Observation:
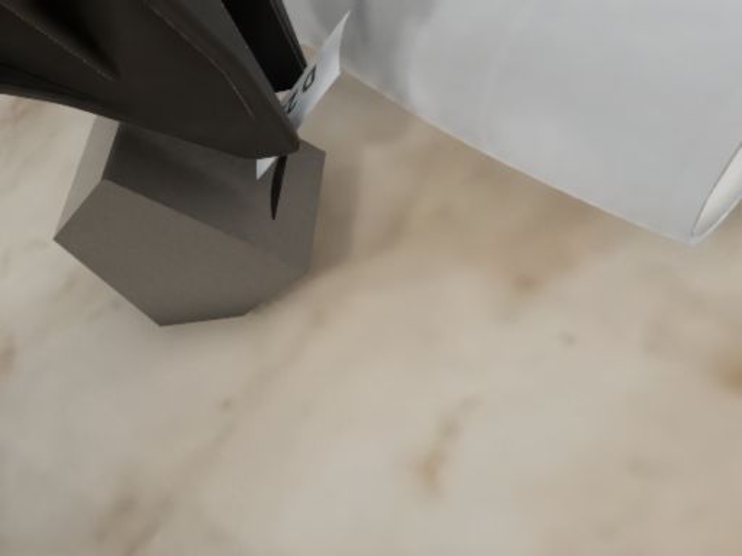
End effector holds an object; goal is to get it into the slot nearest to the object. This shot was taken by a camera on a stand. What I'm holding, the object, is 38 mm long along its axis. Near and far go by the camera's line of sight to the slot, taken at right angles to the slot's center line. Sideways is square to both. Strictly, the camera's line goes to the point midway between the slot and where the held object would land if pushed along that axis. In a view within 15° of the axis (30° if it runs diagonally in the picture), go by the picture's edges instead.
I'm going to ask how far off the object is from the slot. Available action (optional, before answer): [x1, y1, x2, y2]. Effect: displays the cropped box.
[130, 0, 450, 320]
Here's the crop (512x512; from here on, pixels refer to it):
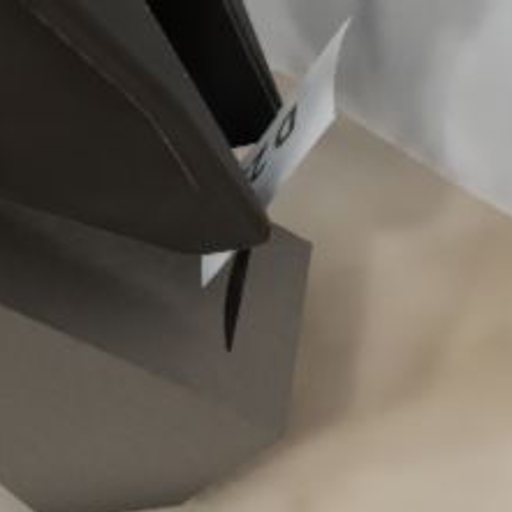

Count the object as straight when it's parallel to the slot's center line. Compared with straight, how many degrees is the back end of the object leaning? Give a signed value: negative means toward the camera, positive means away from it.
-2.3°

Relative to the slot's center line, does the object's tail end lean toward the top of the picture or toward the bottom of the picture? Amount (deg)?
up, 6.4 deg
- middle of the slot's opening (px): [234, 293]
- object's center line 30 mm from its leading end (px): [307, 102]
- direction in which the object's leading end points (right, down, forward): [-0.52, 0.42, 0.75]
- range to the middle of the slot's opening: 17.7 cm
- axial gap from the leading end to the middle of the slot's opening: 2.5 mm
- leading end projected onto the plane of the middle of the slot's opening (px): [196, 245]
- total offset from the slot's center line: 8.4 mm
